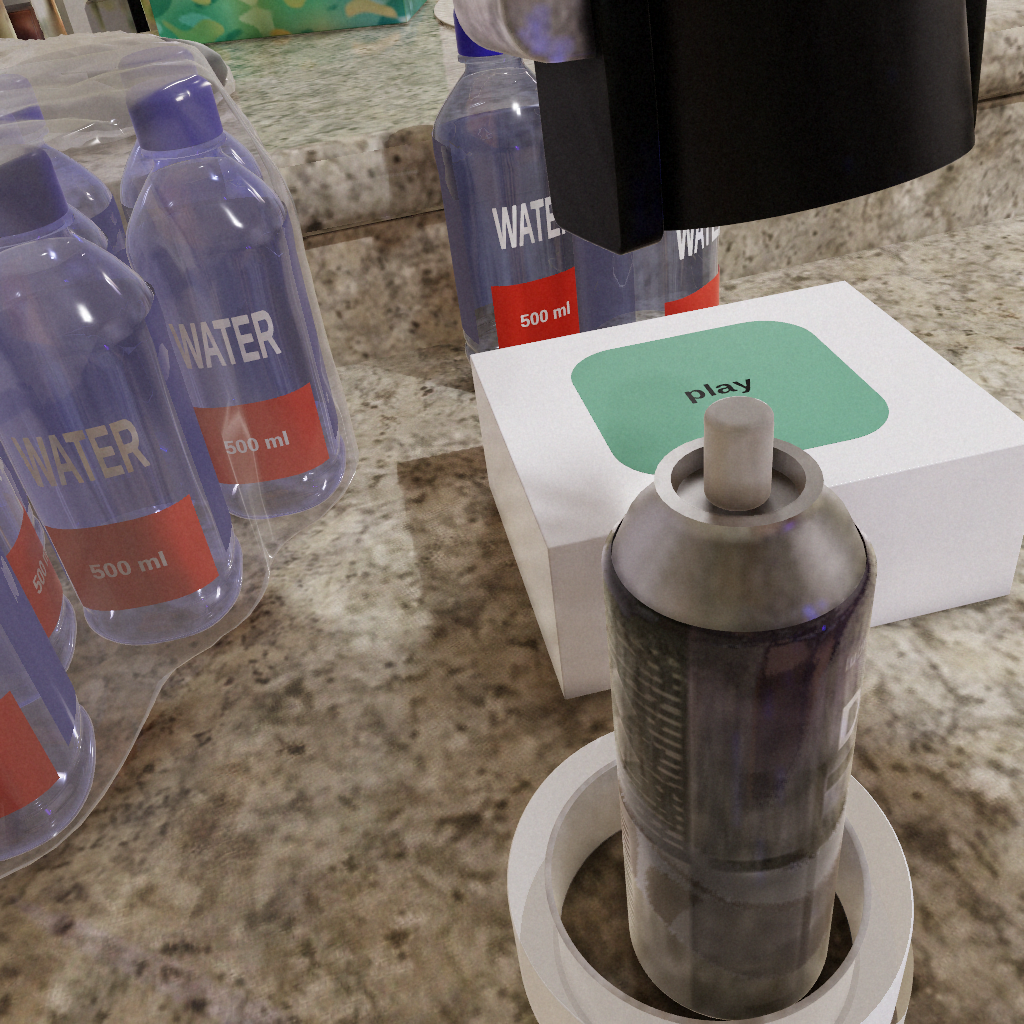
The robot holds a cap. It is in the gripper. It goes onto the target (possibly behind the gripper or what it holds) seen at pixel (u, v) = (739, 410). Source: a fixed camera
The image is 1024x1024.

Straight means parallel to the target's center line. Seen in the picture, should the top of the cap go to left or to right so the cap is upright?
right

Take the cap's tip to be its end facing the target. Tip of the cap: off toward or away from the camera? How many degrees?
Toward, 9°

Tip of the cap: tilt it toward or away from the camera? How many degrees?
Away, 9°

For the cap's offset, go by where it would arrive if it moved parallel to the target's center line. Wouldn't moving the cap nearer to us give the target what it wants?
Yes

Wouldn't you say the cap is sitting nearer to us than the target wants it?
No

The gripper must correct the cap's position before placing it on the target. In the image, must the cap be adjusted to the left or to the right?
To the left
